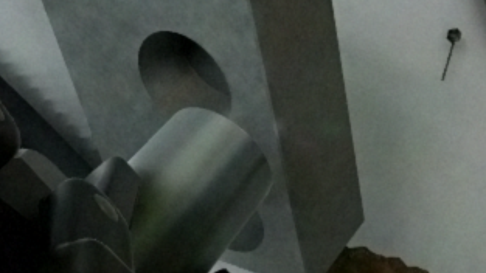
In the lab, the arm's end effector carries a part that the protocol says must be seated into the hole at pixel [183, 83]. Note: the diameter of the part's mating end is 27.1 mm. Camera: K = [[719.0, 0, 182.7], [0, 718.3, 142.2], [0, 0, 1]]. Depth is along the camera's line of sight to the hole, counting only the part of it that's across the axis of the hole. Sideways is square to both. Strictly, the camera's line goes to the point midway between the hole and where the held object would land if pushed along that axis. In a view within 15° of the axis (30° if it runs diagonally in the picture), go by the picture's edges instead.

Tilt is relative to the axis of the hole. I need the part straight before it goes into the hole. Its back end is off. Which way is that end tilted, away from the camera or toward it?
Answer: Away from the camera.
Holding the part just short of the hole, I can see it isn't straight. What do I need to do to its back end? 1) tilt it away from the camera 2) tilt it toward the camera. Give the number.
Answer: 2
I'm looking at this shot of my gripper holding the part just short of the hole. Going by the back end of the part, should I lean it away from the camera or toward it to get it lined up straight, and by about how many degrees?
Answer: Toward the camera, 5°
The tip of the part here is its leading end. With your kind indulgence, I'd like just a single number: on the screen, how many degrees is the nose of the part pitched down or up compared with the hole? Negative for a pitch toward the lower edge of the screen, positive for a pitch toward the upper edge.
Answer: +4°
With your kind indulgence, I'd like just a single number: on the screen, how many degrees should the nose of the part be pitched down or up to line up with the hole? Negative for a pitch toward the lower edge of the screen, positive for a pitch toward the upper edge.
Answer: -4°
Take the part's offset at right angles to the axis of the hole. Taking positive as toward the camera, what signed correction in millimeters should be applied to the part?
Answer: -15.3 mm
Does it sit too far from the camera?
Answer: No.
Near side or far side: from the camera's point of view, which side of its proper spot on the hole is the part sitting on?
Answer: Near side
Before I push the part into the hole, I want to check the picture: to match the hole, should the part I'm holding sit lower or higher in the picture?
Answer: higher
